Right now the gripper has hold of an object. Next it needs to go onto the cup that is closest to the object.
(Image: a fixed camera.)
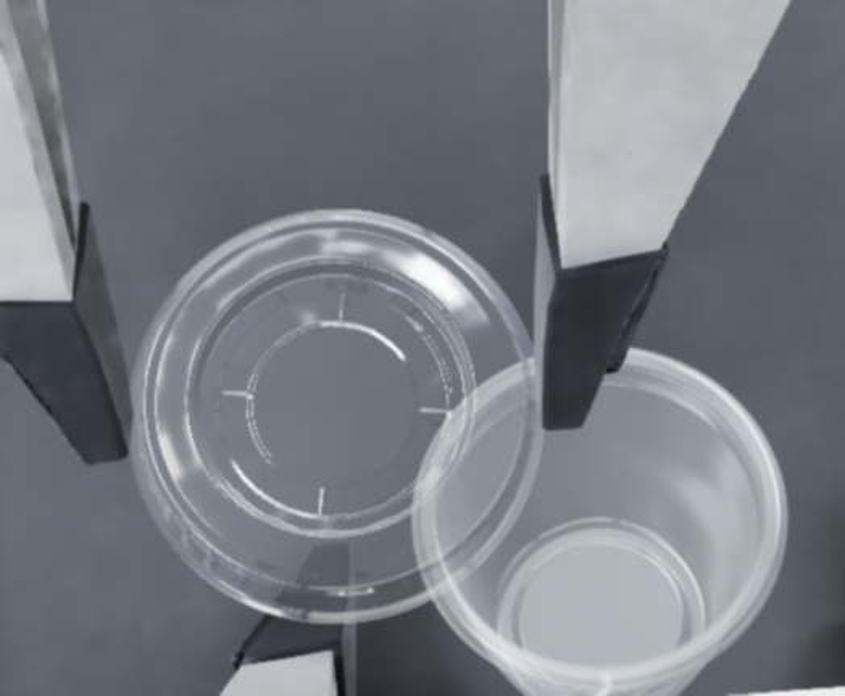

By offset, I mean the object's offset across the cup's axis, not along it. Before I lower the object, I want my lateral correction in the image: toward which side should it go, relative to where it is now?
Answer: The right.

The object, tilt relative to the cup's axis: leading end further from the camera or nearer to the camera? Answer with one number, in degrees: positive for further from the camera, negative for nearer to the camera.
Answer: +10.4

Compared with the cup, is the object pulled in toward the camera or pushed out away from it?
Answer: Pushed out

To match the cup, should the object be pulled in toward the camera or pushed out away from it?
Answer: Pulled in
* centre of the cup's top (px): (599, 512)
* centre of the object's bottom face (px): (336, 415)
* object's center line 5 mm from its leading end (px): (334, 404)
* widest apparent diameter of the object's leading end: 419 px
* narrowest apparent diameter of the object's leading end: 410 px
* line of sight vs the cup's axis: 22.5 degrees
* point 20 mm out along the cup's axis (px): (598, 445)
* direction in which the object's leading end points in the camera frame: [-0.02, 0.25, 0.97]
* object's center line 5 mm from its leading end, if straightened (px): (333, 397)
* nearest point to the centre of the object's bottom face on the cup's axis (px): (598, 449)
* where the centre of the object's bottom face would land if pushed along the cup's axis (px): (345, 479)
